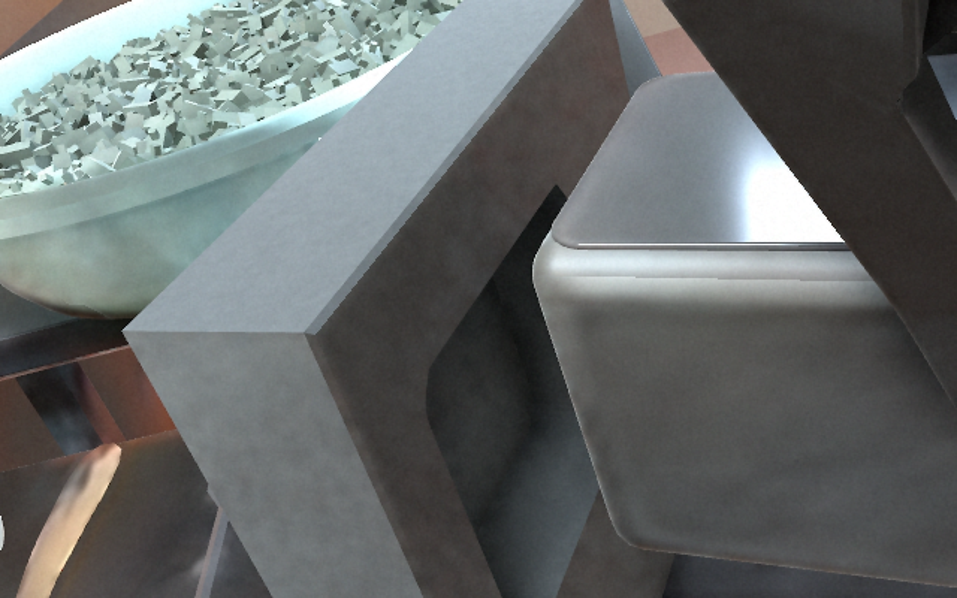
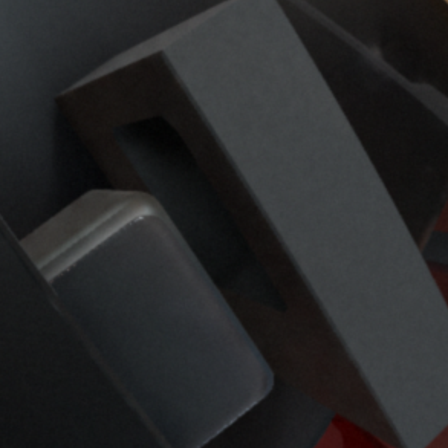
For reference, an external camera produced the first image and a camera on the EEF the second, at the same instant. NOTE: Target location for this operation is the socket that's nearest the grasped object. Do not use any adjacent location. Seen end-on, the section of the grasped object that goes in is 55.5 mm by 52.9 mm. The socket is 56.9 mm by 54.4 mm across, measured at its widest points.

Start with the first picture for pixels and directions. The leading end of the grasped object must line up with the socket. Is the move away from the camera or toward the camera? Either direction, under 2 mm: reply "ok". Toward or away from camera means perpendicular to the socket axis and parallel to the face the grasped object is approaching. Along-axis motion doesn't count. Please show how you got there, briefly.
The first picture: leading end at [623, 303], socket at [544, 405]
The second picture: leading end at [184, 277], socket at [193, 214]
Let g be the gap along the axis, d the offset away from the first picture's camera, and s the offset downward in the first picture
s ≈ -15.6 mm
In the first picture it looks 10.9 mm out along the axis: 0.92 g + 0.4 d + 0.02 s = 10.9
In the second picture it looks 10.5 mm across the axis (down is positive): 0.58 d - 0.82 s = 10.5
Solving: g = 13.9 mm, d = -4.0 mm
So: Away

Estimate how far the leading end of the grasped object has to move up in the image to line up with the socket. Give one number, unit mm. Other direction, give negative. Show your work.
Leading end at [623, 303], socket at [544, 405]
Gap along the axis ≈ 13.9 mm
Pushed straight in, it lands at [536, 304]
Its miss has a component of 101.4 px up in the image
Scale that way ≈ 6.51 px/mm
Offset = 101.4 / 6.51 = 15.6 mm
So: -15.6
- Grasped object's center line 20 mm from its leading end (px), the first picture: [762, 301]
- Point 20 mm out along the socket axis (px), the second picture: [131, 261]
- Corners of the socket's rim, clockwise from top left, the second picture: [105, 125], [166, 115], [299, 321], [212, 283]
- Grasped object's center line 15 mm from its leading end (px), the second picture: [134, 317]
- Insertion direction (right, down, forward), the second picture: [0.79, -0.59, 0.20]
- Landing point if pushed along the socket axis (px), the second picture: [230, 241]
